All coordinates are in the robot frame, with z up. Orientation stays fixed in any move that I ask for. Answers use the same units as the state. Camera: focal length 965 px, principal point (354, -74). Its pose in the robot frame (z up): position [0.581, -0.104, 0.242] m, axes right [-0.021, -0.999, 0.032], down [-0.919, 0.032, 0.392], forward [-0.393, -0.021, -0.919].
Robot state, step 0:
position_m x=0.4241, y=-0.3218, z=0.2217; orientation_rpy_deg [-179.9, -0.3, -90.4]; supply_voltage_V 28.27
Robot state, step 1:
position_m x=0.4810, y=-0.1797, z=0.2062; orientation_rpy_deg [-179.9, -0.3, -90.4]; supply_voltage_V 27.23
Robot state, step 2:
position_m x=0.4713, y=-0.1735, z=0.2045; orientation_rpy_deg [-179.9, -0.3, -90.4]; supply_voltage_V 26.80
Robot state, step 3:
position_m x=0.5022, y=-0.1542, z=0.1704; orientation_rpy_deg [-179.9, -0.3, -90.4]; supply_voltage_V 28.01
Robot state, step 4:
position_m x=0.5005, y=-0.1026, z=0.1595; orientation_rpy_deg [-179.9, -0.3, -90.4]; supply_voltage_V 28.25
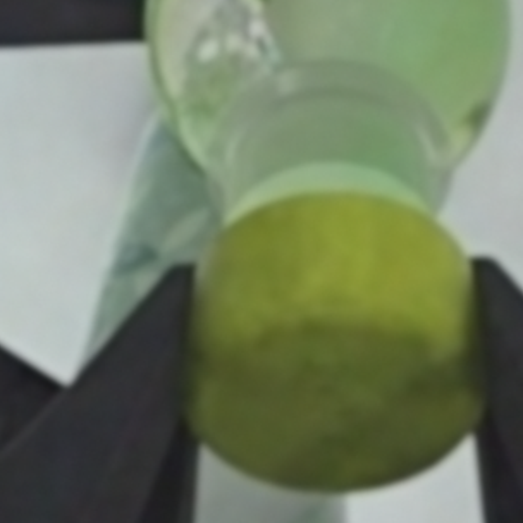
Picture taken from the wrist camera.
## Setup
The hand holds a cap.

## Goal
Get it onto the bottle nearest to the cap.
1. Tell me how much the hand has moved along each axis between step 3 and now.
x=-0.0017, y=0.0516, z=-0.0109
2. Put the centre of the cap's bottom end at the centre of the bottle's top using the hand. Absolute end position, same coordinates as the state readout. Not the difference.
x=0.4988, y=-0.1022, z=0.1513
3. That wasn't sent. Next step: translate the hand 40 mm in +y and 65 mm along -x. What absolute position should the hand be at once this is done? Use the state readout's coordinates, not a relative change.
x=0.4355, y=-0.0626, z=0.1595
